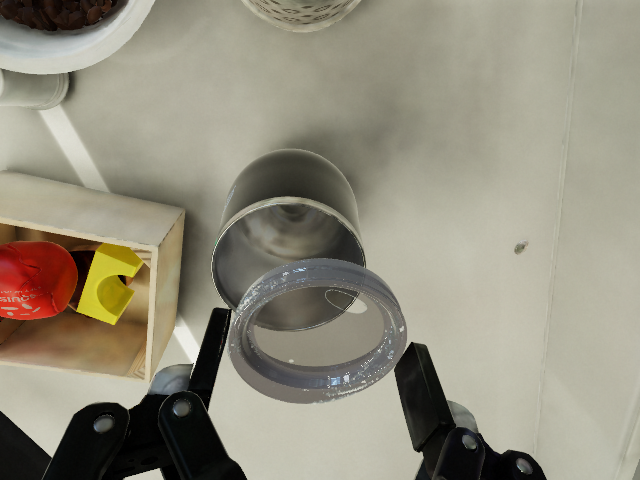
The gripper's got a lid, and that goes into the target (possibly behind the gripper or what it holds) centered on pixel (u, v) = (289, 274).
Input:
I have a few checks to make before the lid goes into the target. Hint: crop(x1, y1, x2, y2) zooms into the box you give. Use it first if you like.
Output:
crop(140, 120, 500, 480)
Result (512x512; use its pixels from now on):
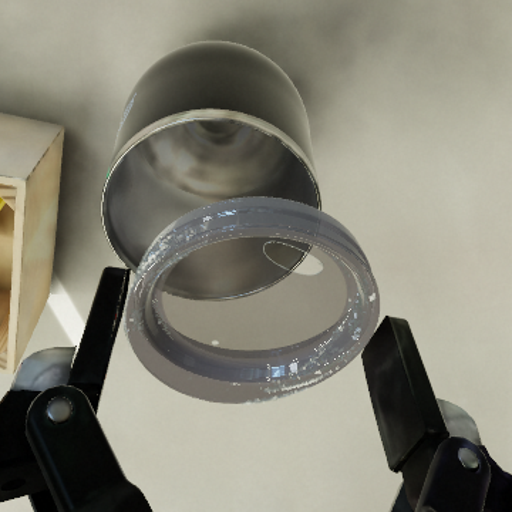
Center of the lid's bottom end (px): (252, 283)
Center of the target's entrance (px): (212, 219)
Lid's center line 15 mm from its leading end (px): (254, 321)
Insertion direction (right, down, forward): [-0.05, -0.48, 0.88]
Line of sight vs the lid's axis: 47.6°
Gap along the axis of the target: 24 mm
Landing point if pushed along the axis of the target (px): (249, 238)
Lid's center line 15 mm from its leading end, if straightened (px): (255, 317)
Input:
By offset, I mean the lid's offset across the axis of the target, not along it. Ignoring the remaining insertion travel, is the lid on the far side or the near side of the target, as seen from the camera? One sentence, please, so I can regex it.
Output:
It is on the far side.
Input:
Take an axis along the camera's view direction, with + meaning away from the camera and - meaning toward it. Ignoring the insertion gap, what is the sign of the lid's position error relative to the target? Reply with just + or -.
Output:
+
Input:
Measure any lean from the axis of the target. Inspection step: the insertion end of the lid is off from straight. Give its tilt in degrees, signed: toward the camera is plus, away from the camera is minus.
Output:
6.0°
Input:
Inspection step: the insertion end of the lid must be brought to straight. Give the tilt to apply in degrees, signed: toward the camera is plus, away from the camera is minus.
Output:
-6.0°
